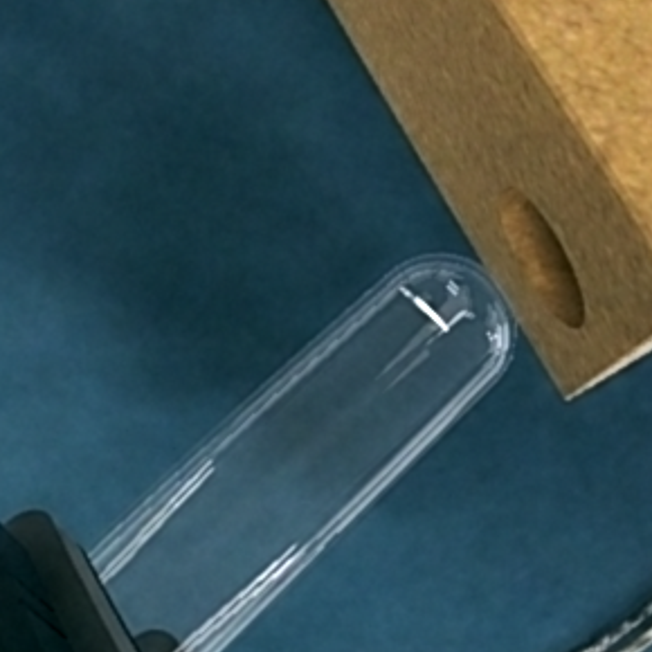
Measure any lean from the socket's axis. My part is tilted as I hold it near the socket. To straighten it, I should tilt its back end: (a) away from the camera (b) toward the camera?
a
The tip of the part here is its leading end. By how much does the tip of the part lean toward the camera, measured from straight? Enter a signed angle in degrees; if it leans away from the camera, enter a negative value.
-14°
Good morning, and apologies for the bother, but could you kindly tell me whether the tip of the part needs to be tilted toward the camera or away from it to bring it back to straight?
Toward
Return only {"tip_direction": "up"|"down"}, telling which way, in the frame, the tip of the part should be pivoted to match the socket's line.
{"tip_direction": "down"}
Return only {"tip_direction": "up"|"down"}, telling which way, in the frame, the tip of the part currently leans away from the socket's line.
{"tip_direction": "up"}
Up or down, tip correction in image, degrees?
Down 13°
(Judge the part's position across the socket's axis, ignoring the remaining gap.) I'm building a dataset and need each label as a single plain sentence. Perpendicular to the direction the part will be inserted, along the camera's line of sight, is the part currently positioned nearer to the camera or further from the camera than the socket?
It is positioned further from the camera.
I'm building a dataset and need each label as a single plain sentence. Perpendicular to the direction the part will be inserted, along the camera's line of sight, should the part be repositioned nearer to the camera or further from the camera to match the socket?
It should be repositioned nearer to the camera.
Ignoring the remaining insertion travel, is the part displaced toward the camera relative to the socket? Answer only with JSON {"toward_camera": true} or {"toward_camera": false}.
{"toward_camera": false}
